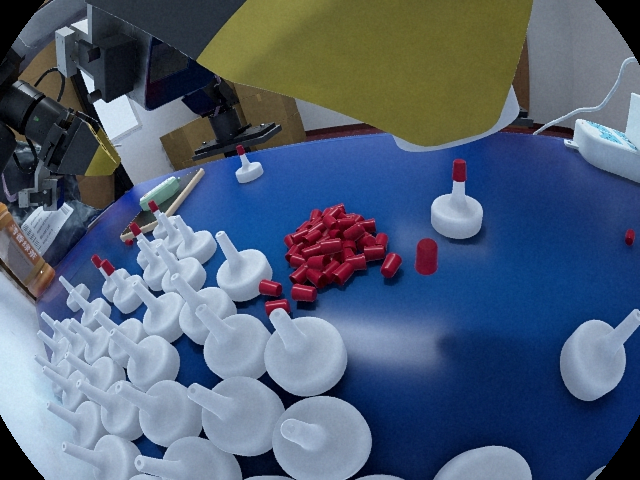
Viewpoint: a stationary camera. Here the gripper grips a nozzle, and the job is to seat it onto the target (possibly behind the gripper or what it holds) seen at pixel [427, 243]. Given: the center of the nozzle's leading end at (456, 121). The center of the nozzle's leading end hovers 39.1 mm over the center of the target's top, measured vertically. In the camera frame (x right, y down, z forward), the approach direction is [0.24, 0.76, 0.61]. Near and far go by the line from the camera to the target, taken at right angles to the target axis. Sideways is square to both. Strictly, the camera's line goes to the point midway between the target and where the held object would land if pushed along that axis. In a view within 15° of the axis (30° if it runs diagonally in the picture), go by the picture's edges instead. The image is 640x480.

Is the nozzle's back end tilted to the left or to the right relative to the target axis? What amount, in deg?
left, 18.4 degrees

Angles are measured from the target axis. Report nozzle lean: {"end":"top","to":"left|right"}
{"end":"top","to":"left"}

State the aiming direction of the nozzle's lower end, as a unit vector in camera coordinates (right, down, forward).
[0.52, 0.74, 0.44]

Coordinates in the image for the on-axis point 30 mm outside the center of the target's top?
(426, 155)

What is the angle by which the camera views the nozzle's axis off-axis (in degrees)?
74.3 degrees

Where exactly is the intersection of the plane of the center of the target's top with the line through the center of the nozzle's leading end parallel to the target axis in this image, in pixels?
(451, 245)
